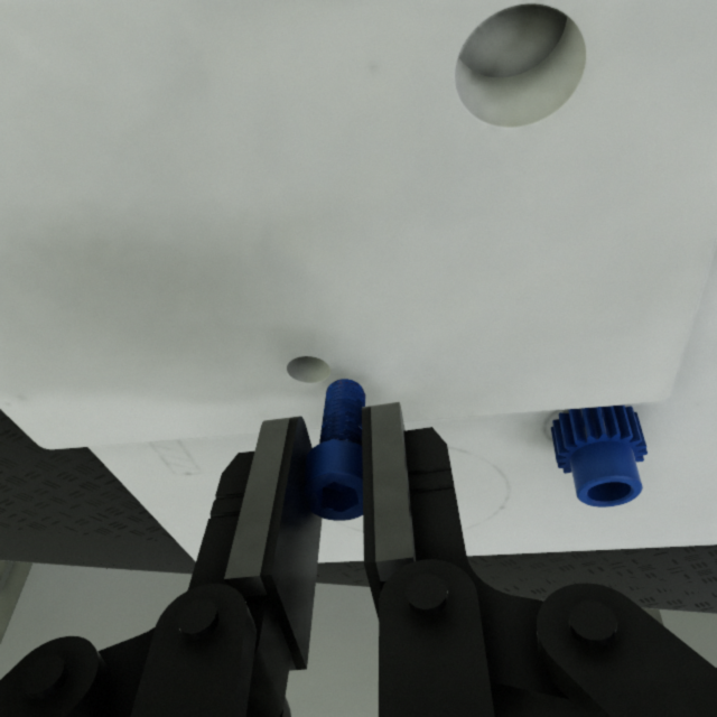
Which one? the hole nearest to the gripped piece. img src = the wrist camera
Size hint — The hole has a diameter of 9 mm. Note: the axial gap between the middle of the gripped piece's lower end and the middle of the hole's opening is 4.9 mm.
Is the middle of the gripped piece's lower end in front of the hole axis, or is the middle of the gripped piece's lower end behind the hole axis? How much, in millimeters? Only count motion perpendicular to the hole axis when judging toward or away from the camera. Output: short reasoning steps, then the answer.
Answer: Leading end at (345, 394), hole at (308, 370)
Gap along the axis ≈ 4.9 mm
Pushed straight in, it lands at (346, 375)
Its miss has a component of 2.2 px away from the viewer
Scale that way ≈ 2.89 px/mm
Offset = 2.2 / 2.89 = 0.8 mm
=> Behind, 0.8 mm

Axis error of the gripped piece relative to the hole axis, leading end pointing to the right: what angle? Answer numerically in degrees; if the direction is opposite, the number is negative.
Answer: 1

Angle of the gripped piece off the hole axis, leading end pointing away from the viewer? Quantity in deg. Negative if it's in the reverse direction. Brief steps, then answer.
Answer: Leading end at (345, 394)
20 mm back along its center line: (341, 465)
If it were straight, that would be at (341, 480)
The difference has a component of 12.3 px toward the viewer
At about 2.66 px/mm, that's 12.3 / 2.66 = 4.6 mm
Its tail end leans asin(4.6 / 20) = 13° that way, so its leading end points away from the viewer
=> 13
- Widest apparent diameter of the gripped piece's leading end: 40 px
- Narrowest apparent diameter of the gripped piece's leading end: 30 px
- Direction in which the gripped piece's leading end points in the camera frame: [0.03, -0.61, 0.79]
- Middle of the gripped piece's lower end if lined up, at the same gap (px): (306, 389)
